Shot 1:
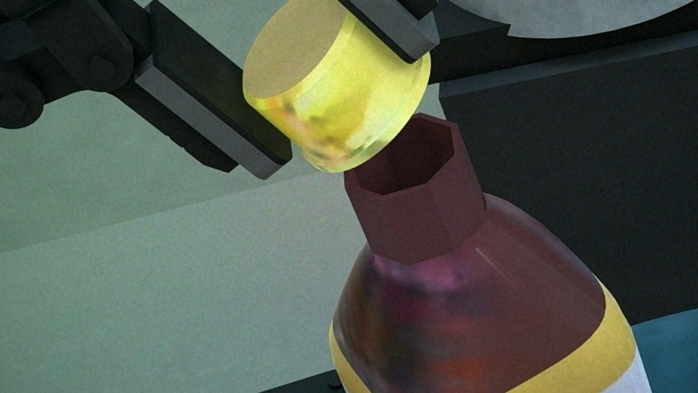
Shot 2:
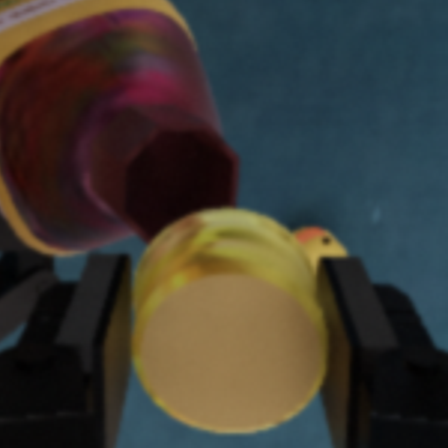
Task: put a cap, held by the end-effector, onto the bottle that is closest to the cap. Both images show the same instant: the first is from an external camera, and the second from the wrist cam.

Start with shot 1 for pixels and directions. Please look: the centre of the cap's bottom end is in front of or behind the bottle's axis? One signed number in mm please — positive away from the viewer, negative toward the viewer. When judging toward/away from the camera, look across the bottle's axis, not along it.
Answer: -12.7
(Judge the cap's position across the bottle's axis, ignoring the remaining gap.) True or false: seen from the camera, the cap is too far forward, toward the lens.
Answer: True
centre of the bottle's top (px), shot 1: (400, 155)
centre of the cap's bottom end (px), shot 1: (369, 104)
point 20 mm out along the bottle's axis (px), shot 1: (372, 83)
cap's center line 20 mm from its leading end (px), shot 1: (302, 47)
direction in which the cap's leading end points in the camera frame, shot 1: [0.65, 0.53, 0.54]
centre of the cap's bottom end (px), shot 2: (225, 292)
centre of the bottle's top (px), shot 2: (179, 186)
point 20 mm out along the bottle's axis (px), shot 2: (220, 216)
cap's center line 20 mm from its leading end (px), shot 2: (227, 346)
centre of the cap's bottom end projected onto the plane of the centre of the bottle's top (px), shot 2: (176, 246)
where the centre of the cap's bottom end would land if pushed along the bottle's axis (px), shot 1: (404, 193)
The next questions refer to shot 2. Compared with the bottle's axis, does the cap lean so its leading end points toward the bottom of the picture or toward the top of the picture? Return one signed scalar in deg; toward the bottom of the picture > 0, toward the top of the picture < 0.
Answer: -1
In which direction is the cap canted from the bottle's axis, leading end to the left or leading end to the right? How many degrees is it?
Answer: right, 23 degrees
